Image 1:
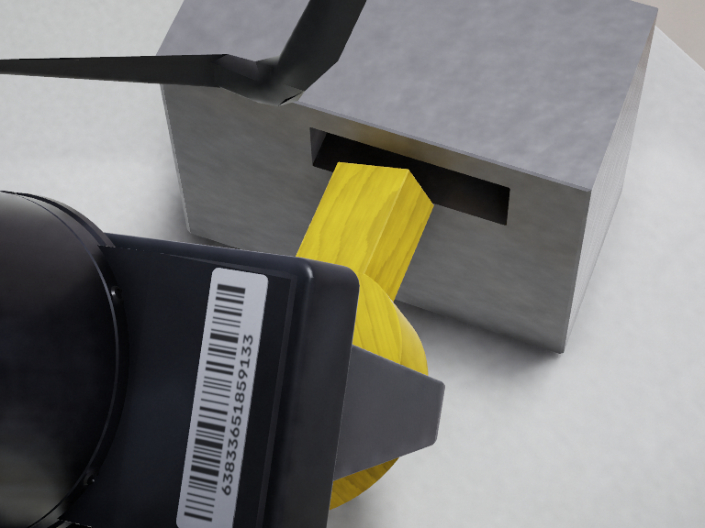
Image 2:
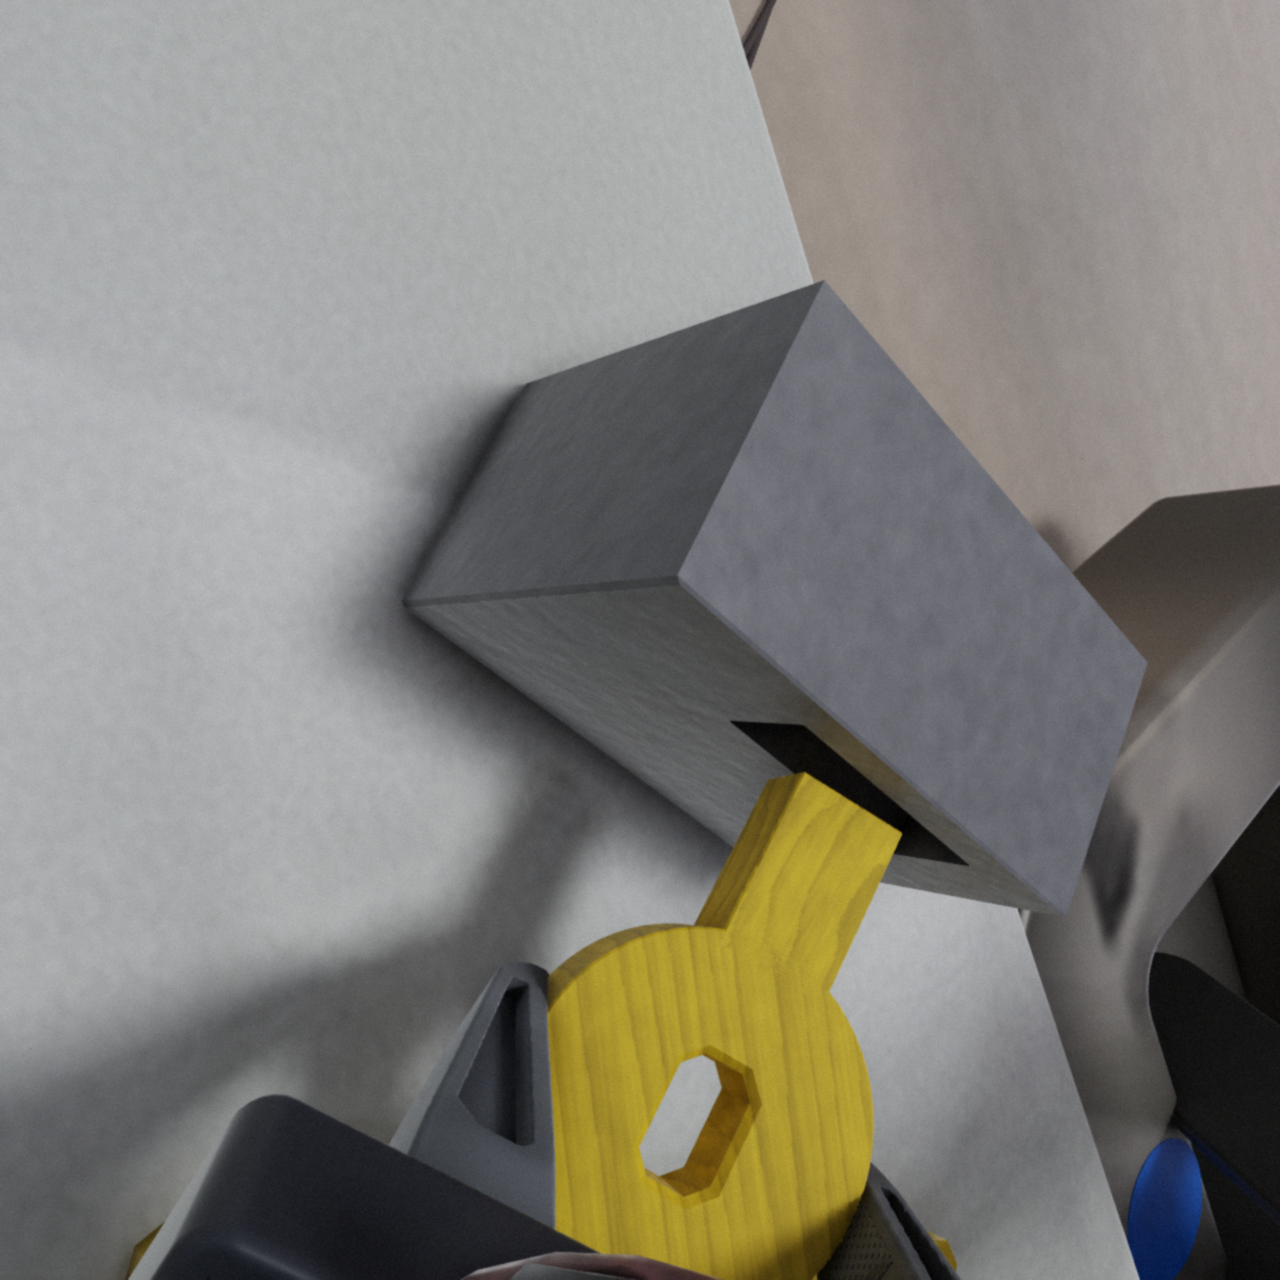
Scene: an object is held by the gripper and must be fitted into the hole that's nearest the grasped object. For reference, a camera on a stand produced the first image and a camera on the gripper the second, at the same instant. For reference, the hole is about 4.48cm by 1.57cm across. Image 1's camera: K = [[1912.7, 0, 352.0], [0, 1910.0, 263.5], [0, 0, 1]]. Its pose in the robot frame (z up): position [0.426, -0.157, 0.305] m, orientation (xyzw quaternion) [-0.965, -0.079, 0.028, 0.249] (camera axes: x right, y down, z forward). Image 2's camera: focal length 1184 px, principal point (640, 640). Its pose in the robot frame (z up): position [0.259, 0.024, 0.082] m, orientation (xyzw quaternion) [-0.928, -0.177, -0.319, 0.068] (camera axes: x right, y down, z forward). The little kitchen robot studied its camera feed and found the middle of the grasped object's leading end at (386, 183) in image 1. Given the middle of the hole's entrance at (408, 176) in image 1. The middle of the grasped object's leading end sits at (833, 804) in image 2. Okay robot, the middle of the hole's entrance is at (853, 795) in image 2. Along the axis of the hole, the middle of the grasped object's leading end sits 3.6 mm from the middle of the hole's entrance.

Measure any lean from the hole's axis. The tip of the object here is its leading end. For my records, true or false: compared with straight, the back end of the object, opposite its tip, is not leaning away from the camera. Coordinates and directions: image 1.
False
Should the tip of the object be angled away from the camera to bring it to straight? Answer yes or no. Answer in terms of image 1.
yes
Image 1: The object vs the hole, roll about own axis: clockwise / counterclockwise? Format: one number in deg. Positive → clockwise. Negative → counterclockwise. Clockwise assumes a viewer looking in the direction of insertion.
-24
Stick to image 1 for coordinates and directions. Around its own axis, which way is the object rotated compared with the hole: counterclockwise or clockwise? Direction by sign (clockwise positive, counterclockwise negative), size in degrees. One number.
-24
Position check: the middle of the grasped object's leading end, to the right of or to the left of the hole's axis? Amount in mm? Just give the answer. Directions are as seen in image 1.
3.9 mm left
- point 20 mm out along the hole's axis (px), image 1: (376, 253)
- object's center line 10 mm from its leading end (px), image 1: (369, 222)
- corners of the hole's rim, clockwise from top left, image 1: (309, 126), (510, 188), (506, 225), (312, 165)
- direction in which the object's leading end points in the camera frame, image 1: [0.37, -0.85, 0.39]
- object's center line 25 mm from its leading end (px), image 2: (761, 953)
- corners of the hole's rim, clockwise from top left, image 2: (728, 720), (803, 724), (970, 866), (894, 854)
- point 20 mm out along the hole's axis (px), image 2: (805, 913)
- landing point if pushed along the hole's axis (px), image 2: (842, 784)
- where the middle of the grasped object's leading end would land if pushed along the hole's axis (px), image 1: (391, 169)
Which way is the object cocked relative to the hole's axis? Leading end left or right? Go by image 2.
right
